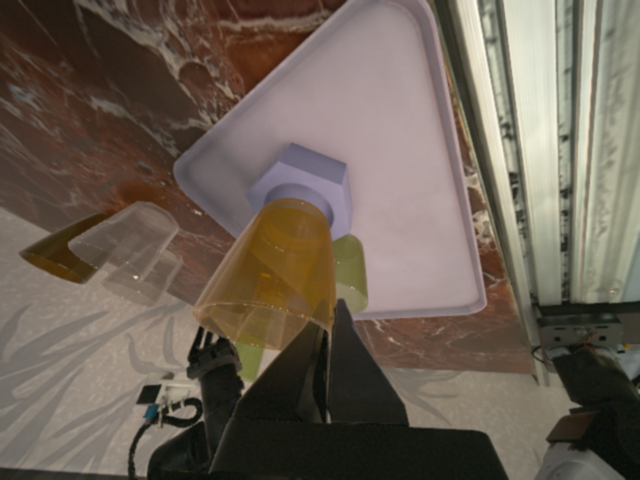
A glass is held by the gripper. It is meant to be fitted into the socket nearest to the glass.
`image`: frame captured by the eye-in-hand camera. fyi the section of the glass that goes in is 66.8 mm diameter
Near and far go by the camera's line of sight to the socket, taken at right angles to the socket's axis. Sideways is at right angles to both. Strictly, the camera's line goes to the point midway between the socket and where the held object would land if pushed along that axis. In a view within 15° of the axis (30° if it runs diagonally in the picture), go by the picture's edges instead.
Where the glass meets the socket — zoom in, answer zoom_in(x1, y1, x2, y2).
zoom_in(110, 140, 370, 400)
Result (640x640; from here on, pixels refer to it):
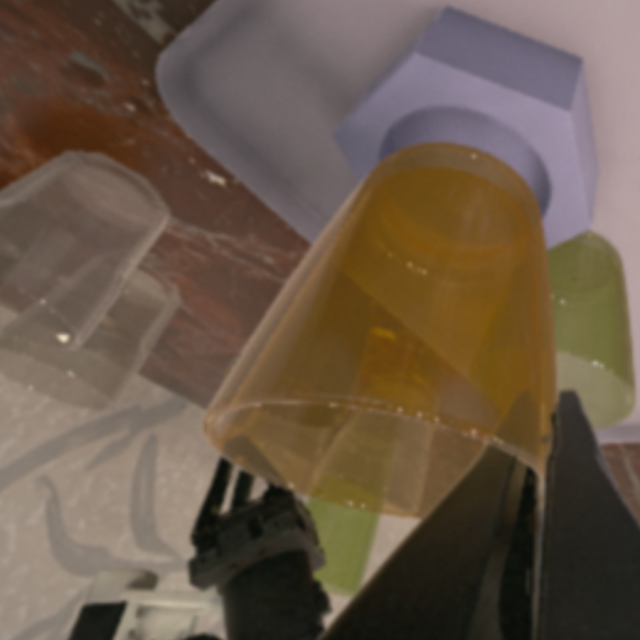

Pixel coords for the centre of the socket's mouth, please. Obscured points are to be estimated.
(463, 183)

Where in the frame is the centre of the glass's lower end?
(455, 207)

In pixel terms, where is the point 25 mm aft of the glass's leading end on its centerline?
(441, 260)

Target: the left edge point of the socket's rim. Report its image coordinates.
(380, 147)

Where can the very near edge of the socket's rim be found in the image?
(491, 116)

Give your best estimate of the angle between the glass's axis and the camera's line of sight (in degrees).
46

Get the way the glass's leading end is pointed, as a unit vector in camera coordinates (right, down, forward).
[0.10, -0.75, 0.65]

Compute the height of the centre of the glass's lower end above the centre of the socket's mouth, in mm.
18.9

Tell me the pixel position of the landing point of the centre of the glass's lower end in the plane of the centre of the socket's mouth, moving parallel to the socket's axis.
(468, 173)

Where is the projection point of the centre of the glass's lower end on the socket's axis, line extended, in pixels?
(450, 216)

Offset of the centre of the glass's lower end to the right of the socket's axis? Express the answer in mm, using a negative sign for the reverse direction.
0.3

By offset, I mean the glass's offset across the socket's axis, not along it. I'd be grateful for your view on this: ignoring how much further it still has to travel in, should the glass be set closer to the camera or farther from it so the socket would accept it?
farther

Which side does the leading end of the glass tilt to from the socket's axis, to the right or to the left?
Left

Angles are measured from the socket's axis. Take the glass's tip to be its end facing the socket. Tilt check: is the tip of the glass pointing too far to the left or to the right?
left
